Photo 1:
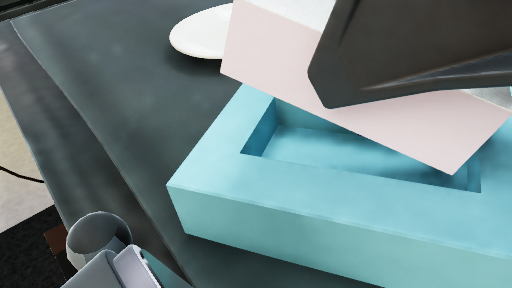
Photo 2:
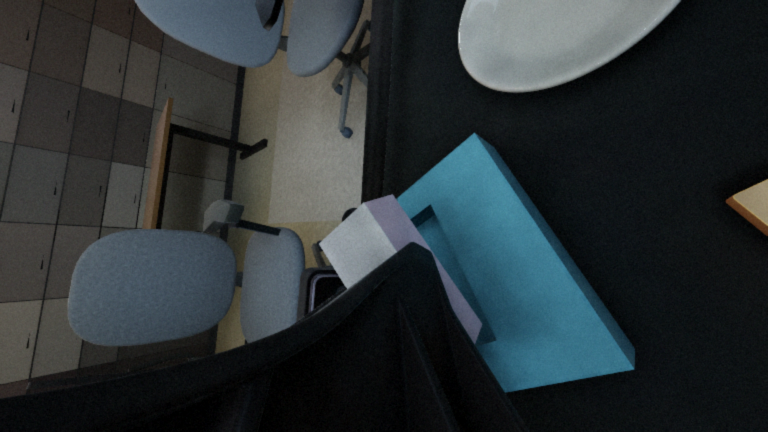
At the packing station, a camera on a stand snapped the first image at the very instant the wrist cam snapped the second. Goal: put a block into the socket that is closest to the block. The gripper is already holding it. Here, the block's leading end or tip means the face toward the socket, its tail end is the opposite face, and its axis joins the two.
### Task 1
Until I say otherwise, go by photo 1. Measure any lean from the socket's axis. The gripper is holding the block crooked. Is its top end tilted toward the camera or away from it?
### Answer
toward
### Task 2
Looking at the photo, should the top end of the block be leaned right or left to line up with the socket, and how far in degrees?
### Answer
Left, 22°
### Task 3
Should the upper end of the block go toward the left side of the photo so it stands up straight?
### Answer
Yes
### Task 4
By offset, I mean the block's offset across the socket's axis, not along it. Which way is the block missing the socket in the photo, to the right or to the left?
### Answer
It's missing it to the left.
